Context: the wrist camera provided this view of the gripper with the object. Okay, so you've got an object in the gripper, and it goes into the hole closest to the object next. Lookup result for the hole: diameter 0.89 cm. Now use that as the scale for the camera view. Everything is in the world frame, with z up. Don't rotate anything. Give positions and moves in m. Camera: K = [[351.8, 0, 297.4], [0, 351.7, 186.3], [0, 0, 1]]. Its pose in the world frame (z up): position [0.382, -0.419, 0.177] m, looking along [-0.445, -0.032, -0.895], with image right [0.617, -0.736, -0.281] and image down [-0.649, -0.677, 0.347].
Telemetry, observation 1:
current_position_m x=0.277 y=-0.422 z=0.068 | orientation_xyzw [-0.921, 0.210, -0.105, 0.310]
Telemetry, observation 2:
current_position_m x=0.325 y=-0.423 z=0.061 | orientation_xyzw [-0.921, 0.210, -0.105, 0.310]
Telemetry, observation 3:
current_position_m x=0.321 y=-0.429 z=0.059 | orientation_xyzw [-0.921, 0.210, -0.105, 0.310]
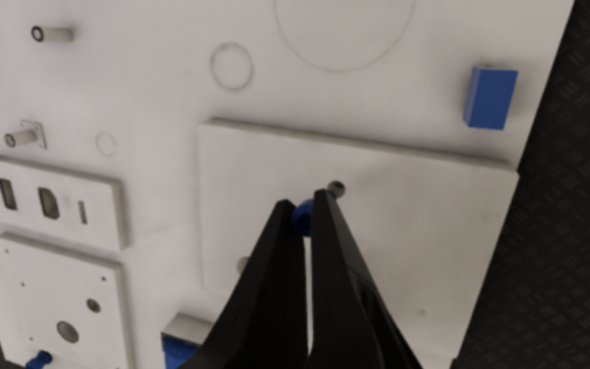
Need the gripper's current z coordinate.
0.059
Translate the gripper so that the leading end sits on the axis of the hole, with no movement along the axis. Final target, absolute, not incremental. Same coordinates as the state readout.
x=0.319 y=-0.431 z=0.059
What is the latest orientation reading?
[-0.921, 0.210, -0.105, 0.310]
